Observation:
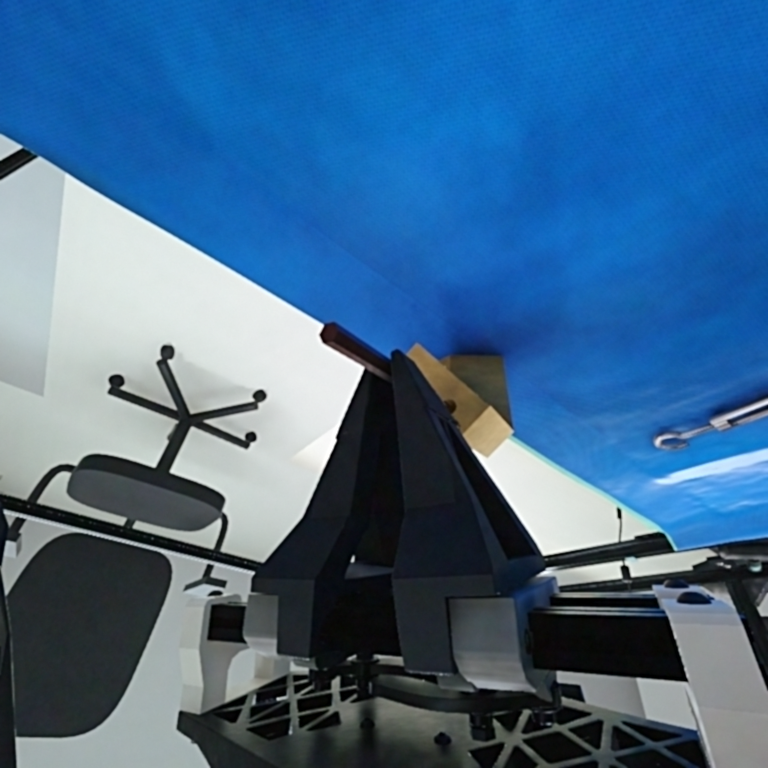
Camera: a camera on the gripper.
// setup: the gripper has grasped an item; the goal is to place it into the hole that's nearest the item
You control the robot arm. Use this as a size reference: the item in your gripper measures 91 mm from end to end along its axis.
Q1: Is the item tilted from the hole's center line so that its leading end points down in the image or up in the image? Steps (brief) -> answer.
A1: Leading end at x=445, y=405
50 mm back along its center line: x=396, y=375
If it were straight, that would be at x=400, y=369
The difference has a component of 4.8 px down in the image
At about 2.48 px/mm, that's 4.8 / 2.48 = 1.9 mm
Its back end leans asin(1.9 / 50) = 2° that way, so its leading end points up in the image
Answer: up
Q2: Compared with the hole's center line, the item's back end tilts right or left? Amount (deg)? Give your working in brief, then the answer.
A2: Leading end at x=445, y=405
50 mm back along its center line: x=396, y=375
If it were straight, that would be at x=400, y=369
The difference has a component of 4.0 px left
At about 2.46 px/mm, that's 4.0 / 2.46 = 1.6 mm
Its back end leans asin(1.6 / 50) = 2° that way, so its leading end points right
Answer: left, 2°
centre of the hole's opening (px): x=448, y=407
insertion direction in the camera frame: [0.47, 0.32, 0.82]
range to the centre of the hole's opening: 19.0 cm
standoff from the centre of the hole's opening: 2.8 mm
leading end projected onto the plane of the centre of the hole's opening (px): x=447, y=407
